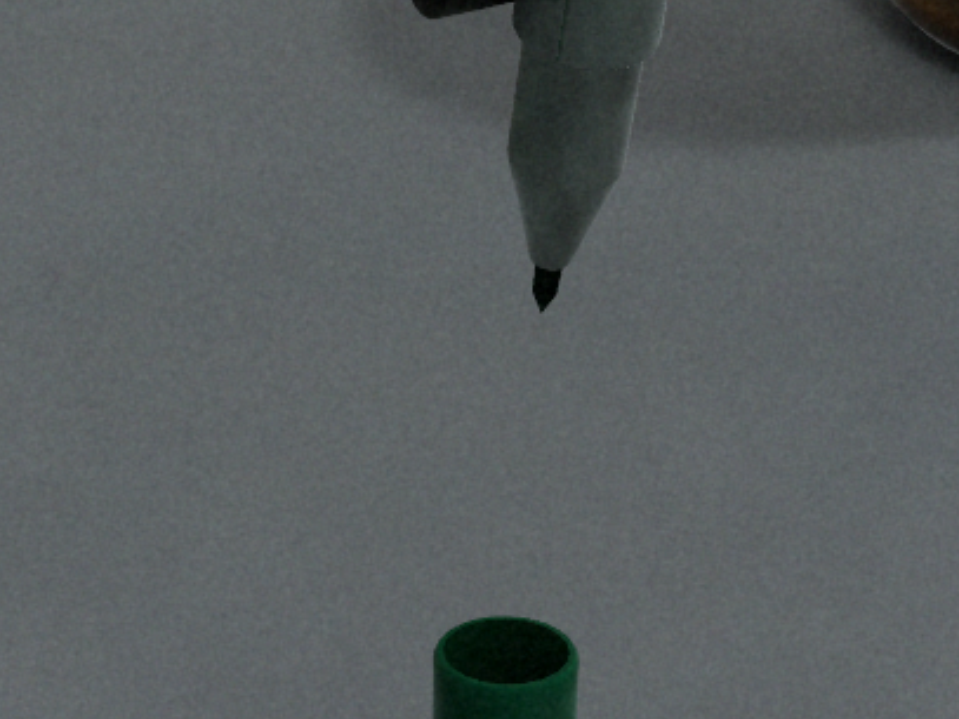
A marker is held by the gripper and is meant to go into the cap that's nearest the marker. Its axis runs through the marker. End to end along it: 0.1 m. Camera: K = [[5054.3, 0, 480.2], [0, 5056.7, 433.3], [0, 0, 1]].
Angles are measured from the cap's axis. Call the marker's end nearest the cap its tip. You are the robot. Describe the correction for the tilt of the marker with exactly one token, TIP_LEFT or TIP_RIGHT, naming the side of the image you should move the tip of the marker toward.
TIP_RIGHT

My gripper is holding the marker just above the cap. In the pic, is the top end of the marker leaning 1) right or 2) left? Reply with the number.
1

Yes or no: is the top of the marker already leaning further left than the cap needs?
no

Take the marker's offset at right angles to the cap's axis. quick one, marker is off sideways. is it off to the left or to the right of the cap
to the right

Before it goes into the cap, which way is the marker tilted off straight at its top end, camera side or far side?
Camera side

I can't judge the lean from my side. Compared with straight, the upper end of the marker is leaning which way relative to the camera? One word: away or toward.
toward

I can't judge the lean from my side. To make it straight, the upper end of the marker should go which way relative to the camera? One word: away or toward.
away

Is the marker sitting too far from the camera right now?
Yes

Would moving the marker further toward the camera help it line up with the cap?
Yes
